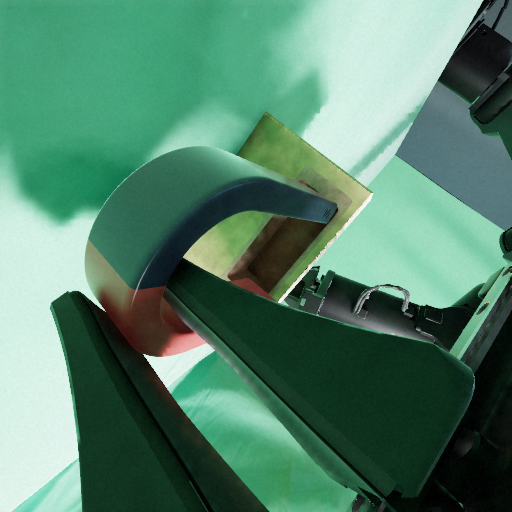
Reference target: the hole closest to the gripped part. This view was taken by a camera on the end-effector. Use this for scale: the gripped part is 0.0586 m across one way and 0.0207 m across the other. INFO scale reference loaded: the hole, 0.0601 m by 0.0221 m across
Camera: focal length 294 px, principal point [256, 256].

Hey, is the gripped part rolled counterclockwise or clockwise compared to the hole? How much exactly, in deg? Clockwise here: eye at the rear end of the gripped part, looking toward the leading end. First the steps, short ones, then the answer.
Across its leading end, its midline runs from [254, 304] to [319, 192]
Matched to the hole, that would run from [248, 298] to [327, 198]
So it's rolled about 8° counterclockwise
So: 8° counterclockwise
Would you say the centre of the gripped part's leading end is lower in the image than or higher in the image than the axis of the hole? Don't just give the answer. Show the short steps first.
Leading end at [284, 253], hole at [278, 245]
Gap along the axis ≈ 8.8 mm
Pushed straight in, it lands at [289, 251]
Its miss has a component of 5.6 px down in the image
Scale that way ≈ 2.12 px/mm
Offset = 5.6 / 2.12 = 2.6 mm
So: Lower
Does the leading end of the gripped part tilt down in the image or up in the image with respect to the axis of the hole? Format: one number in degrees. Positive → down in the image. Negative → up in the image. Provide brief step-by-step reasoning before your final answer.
Leading end at [284, 253]
50 mm back along its center line: [205, 256]
If it were straight, that would be at [240, 268]
The difference has a component of 10.0 px up in the image
At about 3.44 px/mm, that's 10.0 / 3.44 = 2.9 mm
Its rear end leans asin(2.9 / 50) = 3° that way, so its leading end points down in the image
So: 3
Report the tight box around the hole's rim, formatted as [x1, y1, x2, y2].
[226, 178, 340, 306]
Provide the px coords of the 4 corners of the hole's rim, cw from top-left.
[301, 178], [340, 209], [258, 306], [226, 276]
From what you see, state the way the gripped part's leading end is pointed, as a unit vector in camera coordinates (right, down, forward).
[0.55, -0.03, 0.83]
